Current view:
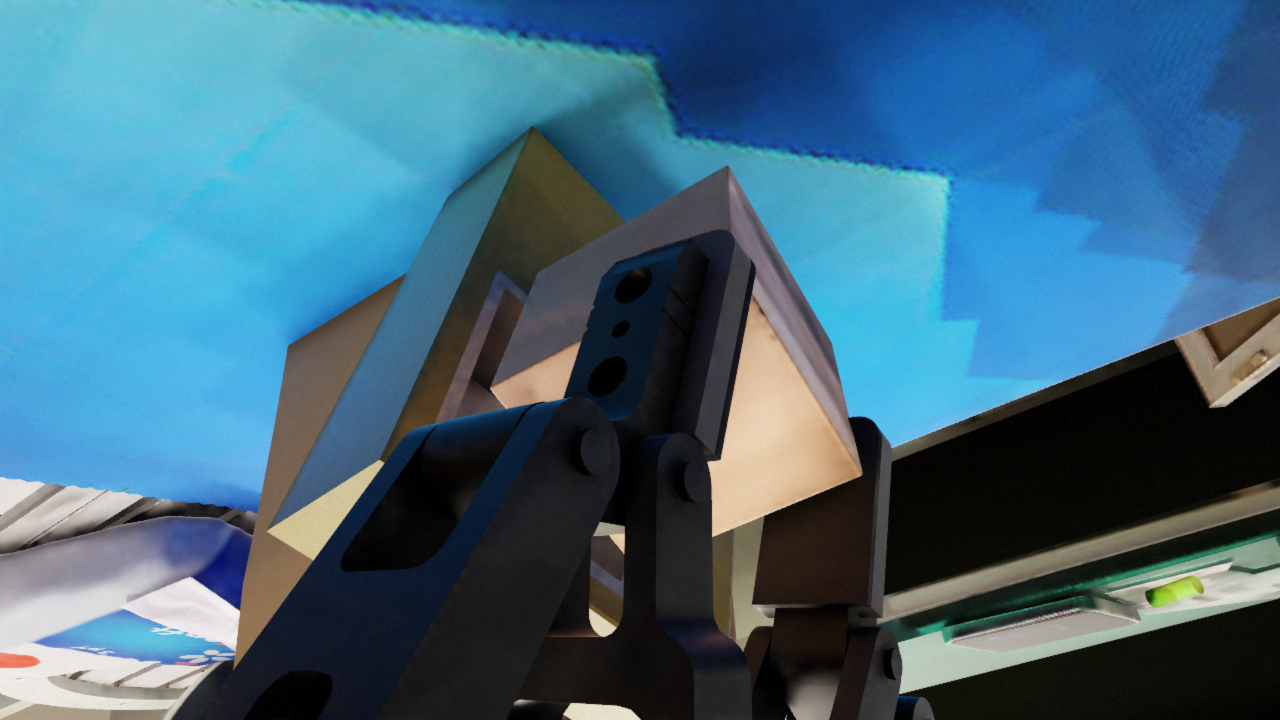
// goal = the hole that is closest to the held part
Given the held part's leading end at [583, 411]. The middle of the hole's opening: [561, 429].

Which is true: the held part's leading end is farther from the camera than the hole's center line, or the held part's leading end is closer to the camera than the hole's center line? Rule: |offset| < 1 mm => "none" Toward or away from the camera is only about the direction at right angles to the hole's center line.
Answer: Closer

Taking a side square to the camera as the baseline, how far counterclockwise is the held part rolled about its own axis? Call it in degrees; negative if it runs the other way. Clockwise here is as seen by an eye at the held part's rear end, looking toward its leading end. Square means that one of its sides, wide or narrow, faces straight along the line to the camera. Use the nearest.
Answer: 26

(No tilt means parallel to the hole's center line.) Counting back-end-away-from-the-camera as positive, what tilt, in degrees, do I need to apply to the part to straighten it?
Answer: -12 degrees

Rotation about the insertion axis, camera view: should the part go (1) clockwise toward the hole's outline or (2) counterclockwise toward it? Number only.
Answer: 2

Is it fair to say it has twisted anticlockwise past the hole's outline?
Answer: No
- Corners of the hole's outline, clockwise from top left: [505, 287], [648, 414], [621, 582], [442, 448]
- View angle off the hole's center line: 53°
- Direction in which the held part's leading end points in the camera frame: [-0.84, 0.42, 0.33]
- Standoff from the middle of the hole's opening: 12.7 mm
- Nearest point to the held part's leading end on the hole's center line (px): [602, 406]
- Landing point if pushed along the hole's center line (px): [541, 435]
